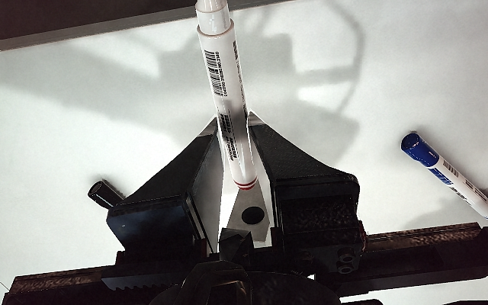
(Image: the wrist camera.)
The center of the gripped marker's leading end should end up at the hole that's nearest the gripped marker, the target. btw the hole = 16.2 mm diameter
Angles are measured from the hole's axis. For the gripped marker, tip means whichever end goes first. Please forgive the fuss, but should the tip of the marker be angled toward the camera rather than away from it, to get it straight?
Yes

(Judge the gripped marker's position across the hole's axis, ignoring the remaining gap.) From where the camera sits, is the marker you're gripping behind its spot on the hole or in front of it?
In front

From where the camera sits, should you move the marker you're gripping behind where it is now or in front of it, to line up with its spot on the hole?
Behind
